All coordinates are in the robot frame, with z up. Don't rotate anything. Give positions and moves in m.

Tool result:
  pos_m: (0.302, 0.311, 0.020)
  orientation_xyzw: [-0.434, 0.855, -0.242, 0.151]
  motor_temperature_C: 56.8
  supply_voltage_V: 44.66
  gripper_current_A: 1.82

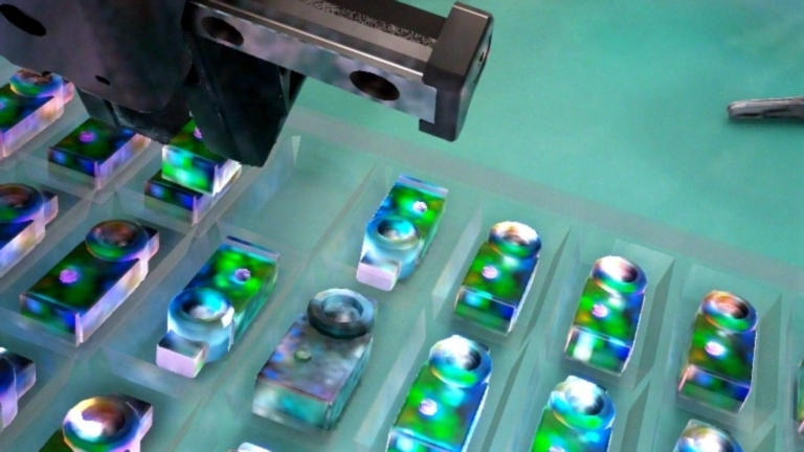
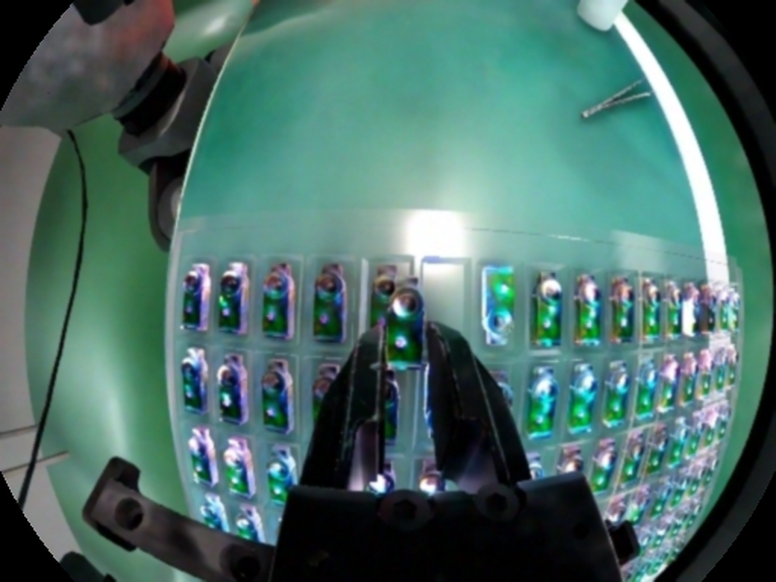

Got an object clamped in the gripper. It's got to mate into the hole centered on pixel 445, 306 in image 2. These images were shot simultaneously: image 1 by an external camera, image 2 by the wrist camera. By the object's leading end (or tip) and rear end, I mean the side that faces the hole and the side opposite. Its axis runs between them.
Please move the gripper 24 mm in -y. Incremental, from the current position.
(0.000, -0.024, 0.000)
